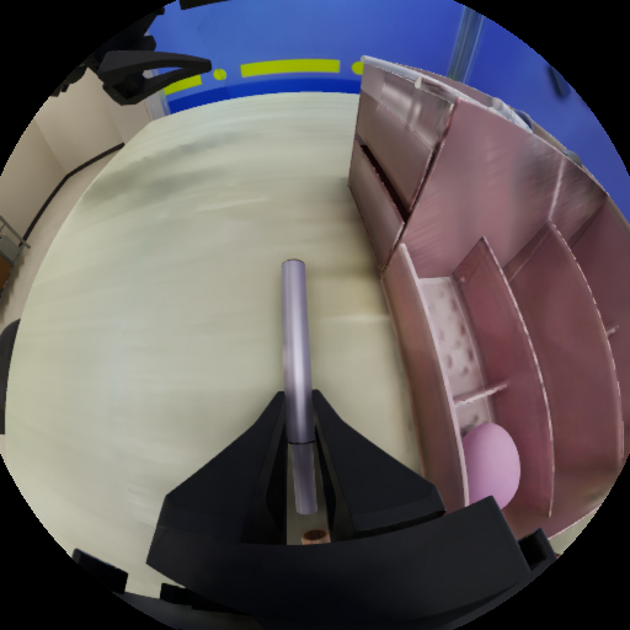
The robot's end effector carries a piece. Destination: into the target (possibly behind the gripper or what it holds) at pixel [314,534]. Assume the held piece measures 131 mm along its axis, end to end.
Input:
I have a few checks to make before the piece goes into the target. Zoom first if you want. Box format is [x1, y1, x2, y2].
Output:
[240, 430, 370, 560]
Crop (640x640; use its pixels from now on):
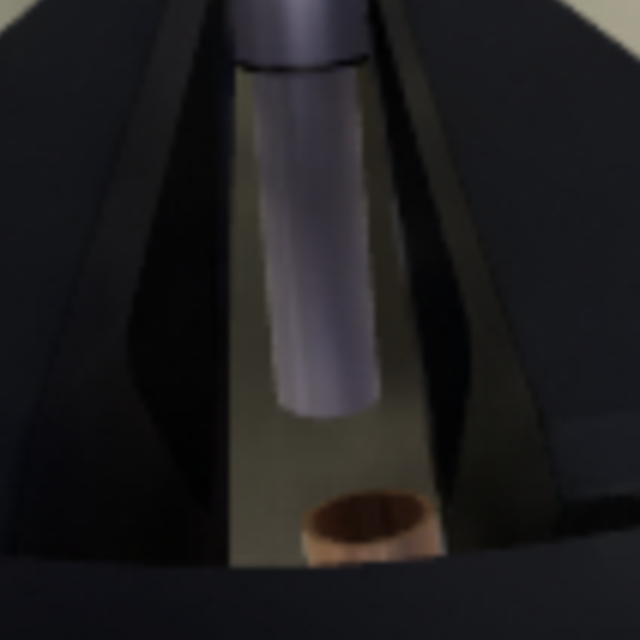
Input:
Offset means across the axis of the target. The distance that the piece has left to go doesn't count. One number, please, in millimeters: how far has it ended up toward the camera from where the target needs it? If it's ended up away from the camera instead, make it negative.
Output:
-3.2 mm
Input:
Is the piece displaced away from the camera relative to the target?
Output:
Yes
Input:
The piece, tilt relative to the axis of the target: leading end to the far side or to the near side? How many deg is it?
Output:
Far side, 4°
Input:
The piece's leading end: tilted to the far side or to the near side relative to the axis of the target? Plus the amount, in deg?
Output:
Far side, 4°
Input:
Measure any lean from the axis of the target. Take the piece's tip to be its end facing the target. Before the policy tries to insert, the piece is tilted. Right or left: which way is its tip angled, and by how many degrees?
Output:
Left, 4 degrees
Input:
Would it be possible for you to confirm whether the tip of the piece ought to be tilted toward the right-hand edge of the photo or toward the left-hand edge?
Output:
It ought to be tilted toward the right-hand edge.
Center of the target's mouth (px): x=367, y=516
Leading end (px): x=328, y=396
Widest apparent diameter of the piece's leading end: 102 px
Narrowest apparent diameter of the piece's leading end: 41 px
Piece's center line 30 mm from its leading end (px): x=306, y=129
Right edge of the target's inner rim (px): x=425, y=507
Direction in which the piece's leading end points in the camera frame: [0.07, 0.94, -0.34]
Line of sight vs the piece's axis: 63°
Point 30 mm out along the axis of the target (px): x=324, y=262
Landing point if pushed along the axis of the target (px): x=348, y=505
